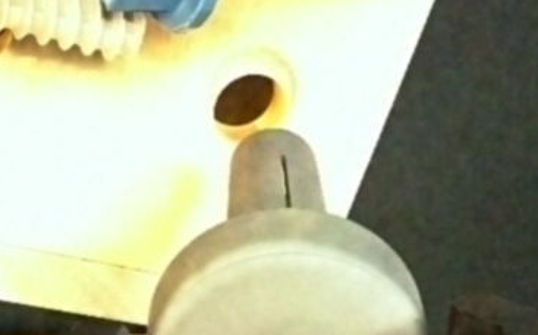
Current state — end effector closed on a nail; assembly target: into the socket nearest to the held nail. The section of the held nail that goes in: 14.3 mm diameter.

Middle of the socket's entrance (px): [251, 111]
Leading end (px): [273, 166]
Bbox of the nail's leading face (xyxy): [229, 127, 316, 205]
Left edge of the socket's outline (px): [213, 114]
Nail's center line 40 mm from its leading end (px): [283, 304]
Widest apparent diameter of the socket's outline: 78 px
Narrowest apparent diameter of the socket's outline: 69 px
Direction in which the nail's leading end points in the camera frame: [-0.01, -0.38, 0.93]
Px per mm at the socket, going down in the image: 4.7
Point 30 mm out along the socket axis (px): [294, 172]
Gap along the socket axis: 37 mm
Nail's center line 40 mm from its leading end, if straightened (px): [356, 294]
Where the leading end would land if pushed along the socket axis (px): [223, 91]
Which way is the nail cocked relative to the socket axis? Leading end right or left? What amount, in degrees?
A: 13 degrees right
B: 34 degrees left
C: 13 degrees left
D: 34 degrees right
A
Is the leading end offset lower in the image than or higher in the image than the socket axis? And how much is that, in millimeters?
Higher, 5 mm
